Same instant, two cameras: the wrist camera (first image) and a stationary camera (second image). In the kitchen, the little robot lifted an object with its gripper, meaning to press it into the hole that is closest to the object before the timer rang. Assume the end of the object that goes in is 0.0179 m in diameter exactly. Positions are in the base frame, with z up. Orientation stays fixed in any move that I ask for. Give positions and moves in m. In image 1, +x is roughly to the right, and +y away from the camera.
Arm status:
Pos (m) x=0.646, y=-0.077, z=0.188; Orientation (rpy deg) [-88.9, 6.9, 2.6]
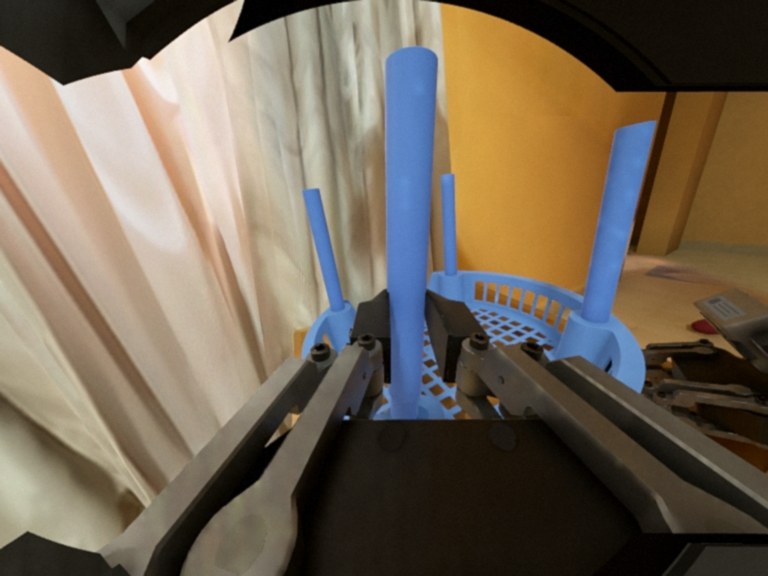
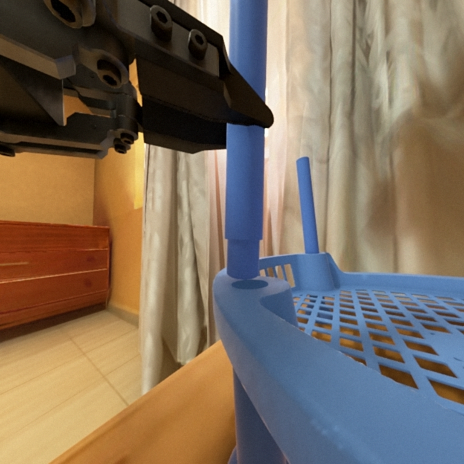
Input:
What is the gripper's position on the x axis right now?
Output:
0.646
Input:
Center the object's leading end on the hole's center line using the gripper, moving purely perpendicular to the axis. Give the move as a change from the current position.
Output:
x=0.007, y=0.000, z=0.000
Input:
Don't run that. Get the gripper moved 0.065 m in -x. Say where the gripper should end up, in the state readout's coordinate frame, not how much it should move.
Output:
x=0.581, y=-0.077, z=0.188
